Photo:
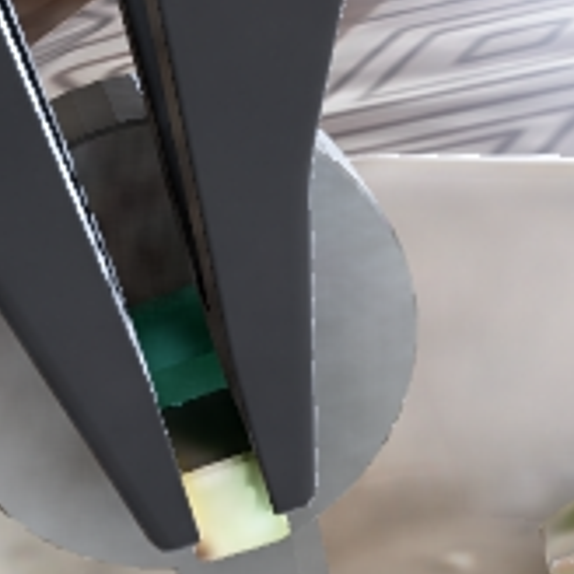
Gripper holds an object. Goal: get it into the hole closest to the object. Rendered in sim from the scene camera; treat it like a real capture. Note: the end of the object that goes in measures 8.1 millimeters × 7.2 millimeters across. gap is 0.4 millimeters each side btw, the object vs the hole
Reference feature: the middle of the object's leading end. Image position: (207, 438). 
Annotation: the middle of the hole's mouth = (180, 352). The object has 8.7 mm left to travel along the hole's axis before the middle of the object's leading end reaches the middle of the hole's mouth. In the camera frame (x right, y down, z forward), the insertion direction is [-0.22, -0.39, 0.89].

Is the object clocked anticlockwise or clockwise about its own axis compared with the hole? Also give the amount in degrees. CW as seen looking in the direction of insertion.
0.3 degrees clockwise
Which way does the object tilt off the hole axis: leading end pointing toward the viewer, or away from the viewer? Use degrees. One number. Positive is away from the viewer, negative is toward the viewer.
-0.9
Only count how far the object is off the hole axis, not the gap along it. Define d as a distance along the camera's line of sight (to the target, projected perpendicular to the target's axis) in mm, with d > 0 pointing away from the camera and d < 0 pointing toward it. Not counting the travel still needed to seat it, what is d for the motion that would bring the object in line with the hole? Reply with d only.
-4
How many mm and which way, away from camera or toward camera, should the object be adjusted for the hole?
4 mm toward the camera.
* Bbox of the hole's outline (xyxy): [118, 288, 241, 414]
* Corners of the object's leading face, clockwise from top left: (154, 408), (231, 382), (259, 468), (184, 493)
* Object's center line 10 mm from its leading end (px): (228, 494)
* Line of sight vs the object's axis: 27.0 degrees
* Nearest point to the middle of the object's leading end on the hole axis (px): (198, 393)
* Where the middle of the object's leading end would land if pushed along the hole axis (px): (190, 395)
